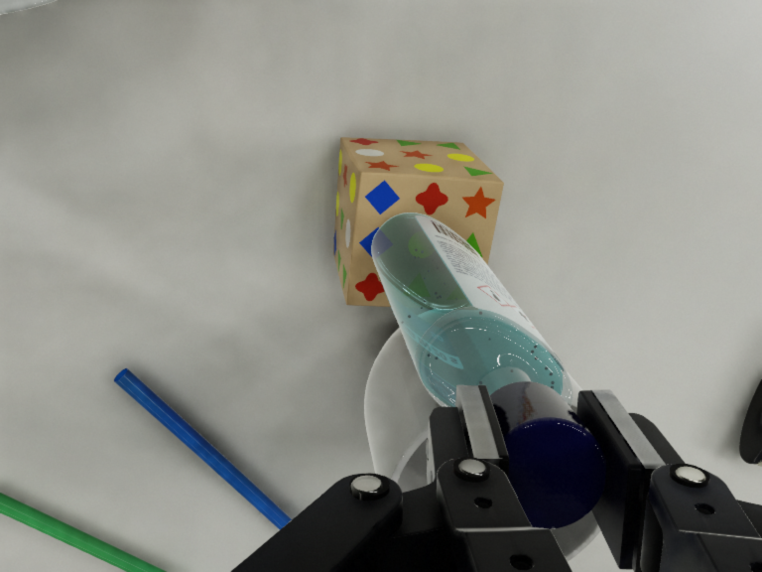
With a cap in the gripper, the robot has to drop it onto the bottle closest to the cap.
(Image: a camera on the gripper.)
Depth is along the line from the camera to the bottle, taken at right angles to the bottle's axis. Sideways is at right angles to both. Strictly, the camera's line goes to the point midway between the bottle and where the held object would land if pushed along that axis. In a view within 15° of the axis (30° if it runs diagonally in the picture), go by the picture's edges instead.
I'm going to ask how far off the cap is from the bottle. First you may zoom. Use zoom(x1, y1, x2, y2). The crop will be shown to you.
zoom(380, 310, 610, 540)
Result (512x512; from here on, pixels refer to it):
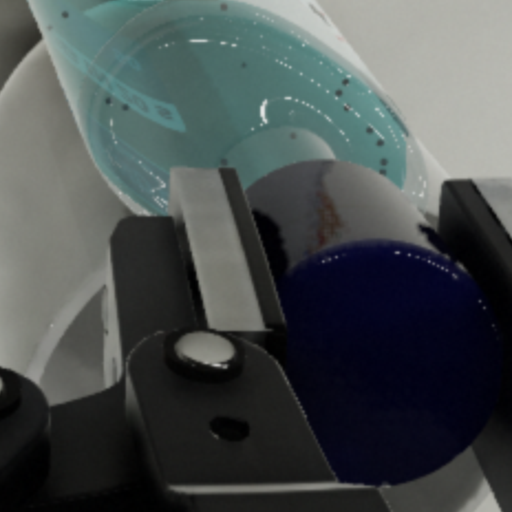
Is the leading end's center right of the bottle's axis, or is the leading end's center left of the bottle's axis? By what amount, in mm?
0.3 mm left
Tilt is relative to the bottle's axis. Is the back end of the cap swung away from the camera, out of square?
No
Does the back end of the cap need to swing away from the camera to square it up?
Yes
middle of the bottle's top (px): (275, 183)
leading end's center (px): (319, 263)
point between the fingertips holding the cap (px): (326, 263)
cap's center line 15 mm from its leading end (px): (348, 319)
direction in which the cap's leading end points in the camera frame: [0.01, -0.17, 0.99]
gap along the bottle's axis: 16.1 mm
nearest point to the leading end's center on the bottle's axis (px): (323, 264)
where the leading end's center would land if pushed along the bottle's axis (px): (272, 182)
